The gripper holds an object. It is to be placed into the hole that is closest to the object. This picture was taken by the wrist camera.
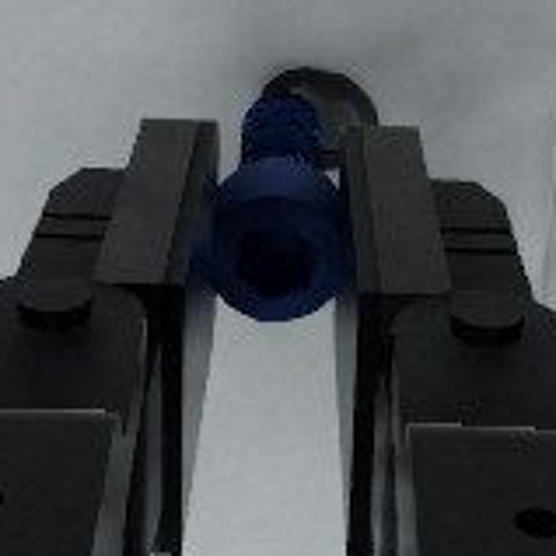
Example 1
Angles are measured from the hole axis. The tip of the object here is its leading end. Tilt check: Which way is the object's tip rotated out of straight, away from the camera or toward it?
The tip is rotated 13° away from the camera.
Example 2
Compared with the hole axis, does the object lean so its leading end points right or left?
Left
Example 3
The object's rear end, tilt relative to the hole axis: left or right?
Right
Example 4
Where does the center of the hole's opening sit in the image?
(318, 120)
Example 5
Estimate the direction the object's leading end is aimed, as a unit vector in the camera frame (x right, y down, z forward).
[0.03, -0.37, 0.93]
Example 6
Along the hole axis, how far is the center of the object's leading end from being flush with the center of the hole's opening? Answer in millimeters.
1.9 mm
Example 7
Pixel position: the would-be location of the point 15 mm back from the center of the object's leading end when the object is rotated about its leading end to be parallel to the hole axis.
(248, 213)
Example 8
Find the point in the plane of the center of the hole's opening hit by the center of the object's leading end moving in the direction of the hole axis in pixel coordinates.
(286, 115)
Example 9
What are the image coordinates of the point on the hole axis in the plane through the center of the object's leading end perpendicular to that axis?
(314, 130)
